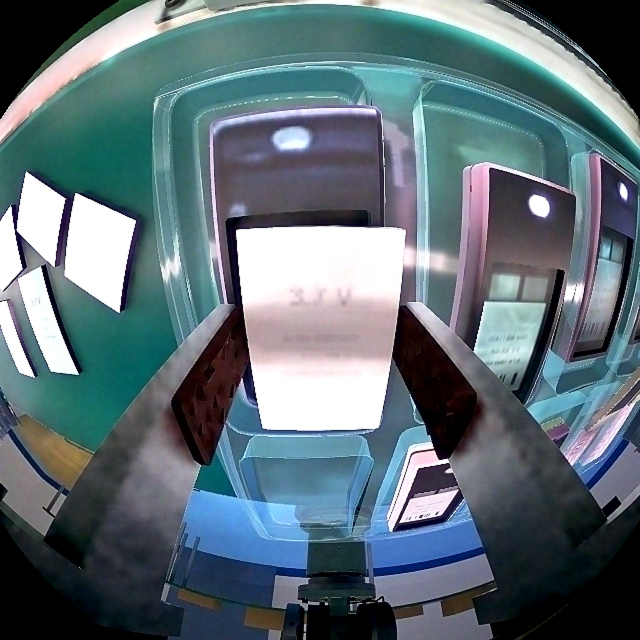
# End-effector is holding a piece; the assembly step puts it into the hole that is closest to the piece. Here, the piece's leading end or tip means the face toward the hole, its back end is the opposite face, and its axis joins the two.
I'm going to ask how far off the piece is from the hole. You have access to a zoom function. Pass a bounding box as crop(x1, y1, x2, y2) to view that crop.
crop(150, 110, 500, 460)
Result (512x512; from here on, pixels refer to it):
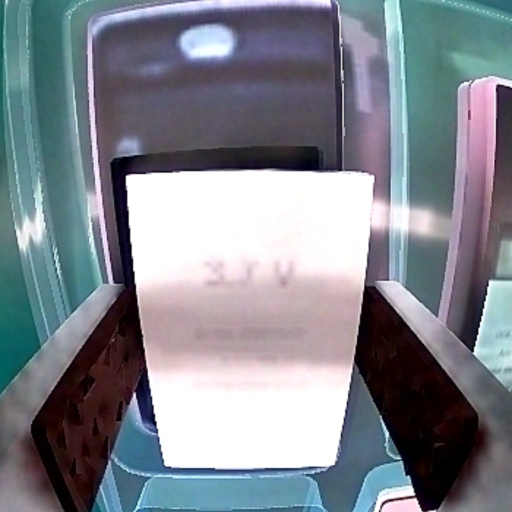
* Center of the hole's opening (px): [222, 308]
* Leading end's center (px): [250, 339]
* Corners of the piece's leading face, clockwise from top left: [133, 172], [366, 172], [331, 452], [167, 453]
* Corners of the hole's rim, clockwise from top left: [108, 157], [324, 144], [314, 426], [151, 426]
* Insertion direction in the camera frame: [0.03, -0.40, 0.92]
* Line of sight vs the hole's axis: 24 degrees
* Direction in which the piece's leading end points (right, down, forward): [-0.01, -0.41, 0.91]
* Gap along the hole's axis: 9 mm
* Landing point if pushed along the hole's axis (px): [250, 321]
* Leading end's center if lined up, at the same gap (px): [218, 326]
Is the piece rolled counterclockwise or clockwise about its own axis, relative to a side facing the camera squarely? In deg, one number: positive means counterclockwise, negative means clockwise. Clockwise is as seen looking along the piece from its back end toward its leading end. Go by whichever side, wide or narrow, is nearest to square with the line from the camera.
-1
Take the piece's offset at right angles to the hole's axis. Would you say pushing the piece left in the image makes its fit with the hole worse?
No
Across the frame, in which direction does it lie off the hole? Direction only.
right
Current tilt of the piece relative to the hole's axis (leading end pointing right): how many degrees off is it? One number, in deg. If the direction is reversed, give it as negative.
-2
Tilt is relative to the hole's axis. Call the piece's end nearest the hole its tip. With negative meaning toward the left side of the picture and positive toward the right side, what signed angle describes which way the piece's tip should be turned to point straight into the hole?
+2°
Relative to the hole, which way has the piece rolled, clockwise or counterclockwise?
Clockwise
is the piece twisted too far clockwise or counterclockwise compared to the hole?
clockwise
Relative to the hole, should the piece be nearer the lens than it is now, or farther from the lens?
Nearer
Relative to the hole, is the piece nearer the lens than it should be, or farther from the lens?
Farther
